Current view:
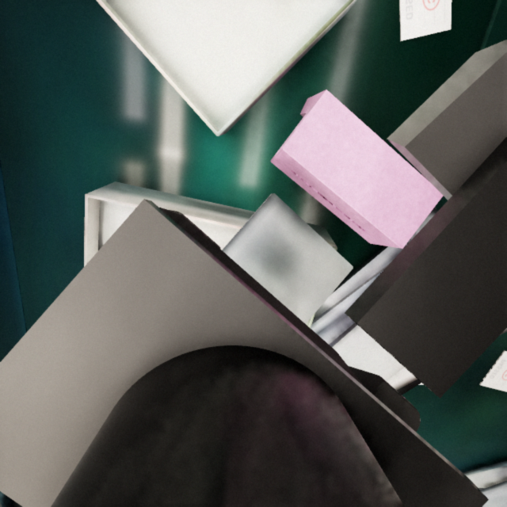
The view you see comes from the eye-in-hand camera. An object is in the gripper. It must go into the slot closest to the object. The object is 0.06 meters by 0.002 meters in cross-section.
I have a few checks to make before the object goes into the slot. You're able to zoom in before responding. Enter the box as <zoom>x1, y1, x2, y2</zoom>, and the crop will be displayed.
<zoom>220, 100, 470, 350</zoom>
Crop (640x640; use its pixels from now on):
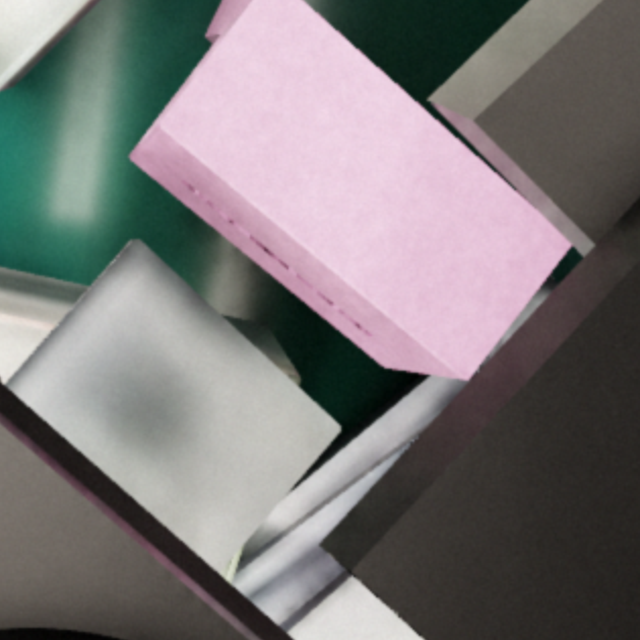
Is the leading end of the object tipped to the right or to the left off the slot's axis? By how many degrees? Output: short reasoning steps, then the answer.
Leading end at (240, 334)
30 mm back along its center line: (146, 443)
If it were straight, that would be at (153, 448)
The difference has a component of 8.9 px to the left
At about 4.85 px/mm, that's 8.9 / 4.85 = 1.8 mm
Its tail end leans asin(1.8 / 30) = 3° that way, so its leading end points to the right
Answer: right, 3°
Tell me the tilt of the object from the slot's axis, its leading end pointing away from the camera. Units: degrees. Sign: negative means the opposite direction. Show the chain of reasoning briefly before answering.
If it were straight, the object would be seen about 81° from end-on
It's seen about 78° from end-on
Its tail end leans 81 - 78 = 3° nearer to the camera, so its leading end points further from the camera
Answer: +3
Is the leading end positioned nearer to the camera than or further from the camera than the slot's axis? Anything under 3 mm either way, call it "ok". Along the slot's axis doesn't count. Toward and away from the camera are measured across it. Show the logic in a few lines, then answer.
Leading end at (240, 334), slot at (278, 259)
Gap along the axis ≈ 24.3 mm
Pushed straight in, it lands at (311, 241)
Its miss has a component of 34.4 px nearer to the camera
Scale that way ≈ 1.24 px/mm
Offset = 34.4 / 1.24 = 27.7 mm
Answer: nearer
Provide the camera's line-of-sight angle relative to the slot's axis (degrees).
75°
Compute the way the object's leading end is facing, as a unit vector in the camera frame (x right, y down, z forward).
[0.66, -0.75, 0.04]
